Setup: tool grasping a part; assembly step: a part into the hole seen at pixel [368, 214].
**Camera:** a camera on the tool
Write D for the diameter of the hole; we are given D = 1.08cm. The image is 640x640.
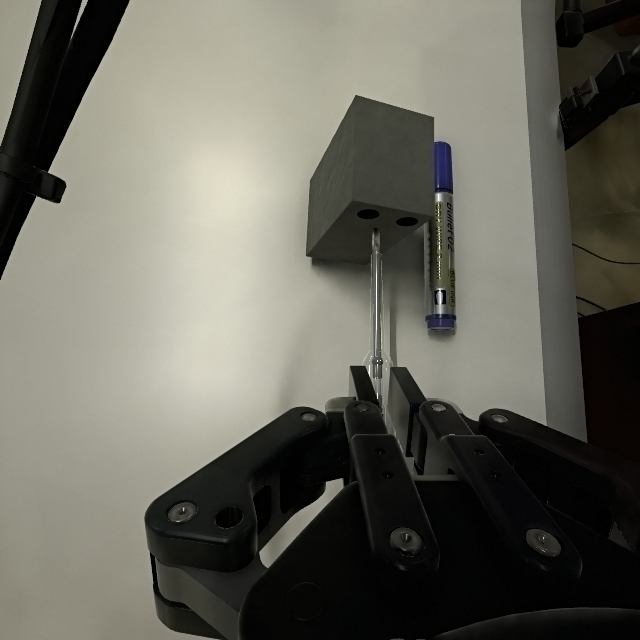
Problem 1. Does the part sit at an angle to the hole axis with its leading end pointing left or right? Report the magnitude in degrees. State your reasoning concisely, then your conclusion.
Leading end at (376, 228)
50 mm back along its center line: (377, 326)
If it were straight, that would be at (373, 328)
The difference has a component of 3.1 px right
At about 2.17 px/mm, that's 3.1 / 2.17 = 1.4 mm
Its back end leans asin(1.4 / 50) = 2° that way, so its leading end points left
Final answer: 2° left
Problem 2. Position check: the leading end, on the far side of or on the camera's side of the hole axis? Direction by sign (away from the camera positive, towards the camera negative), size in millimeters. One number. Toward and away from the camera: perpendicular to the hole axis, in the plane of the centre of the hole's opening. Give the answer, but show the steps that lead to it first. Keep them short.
Leading end at (376, 228), hole at (368, 214)
Gap along the axis ≈ 4.1 mm
Pushed straight in, it lands at (376, 220)
Its miss has a component of 6.0 px away from the camera
Scale that way ≈ 0.92 px/mm
Offset = 6.0 / 0.92 = 6.5 mm
Final answer: 6.5
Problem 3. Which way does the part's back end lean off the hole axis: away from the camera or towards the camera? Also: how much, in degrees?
3° towards
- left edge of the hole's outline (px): (356, 214)
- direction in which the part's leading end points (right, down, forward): [0.03, -0.97, 0.24]
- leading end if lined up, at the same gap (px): (368, 222)
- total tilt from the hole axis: 4°
